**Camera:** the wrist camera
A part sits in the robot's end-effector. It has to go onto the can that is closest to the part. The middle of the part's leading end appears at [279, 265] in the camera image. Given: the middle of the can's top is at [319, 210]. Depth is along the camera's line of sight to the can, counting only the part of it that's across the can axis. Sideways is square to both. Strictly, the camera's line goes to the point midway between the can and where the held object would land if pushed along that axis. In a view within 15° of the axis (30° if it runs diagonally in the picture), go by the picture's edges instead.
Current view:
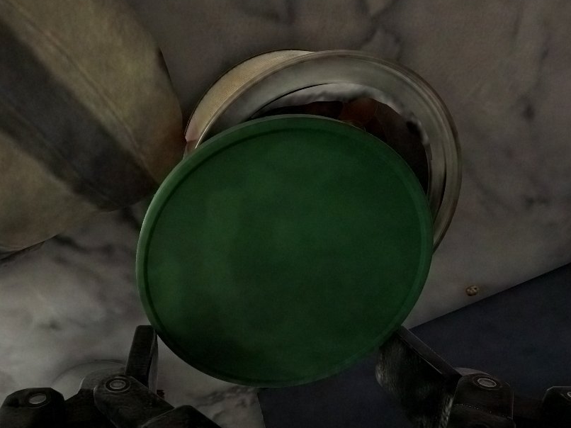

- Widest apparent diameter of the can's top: 300 px
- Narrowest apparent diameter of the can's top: 255 px
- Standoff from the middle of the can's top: 1.2 mm
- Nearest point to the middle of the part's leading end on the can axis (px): [320, 211]
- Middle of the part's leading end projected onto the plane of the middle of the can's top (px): [278, 263]
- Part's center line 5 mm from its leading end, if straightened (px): [282, 272]

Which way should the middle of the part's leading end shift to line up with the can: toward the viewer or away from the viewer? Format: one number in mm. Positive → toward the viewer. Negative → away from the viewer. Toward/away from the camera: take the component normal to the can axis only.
8.9

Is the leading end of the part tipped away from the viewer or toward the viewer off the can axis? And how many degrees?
Away, 0.6°

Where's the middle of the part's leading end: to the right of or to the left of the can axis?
Left

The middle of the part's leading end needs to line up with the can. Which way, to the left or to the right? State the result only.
Right
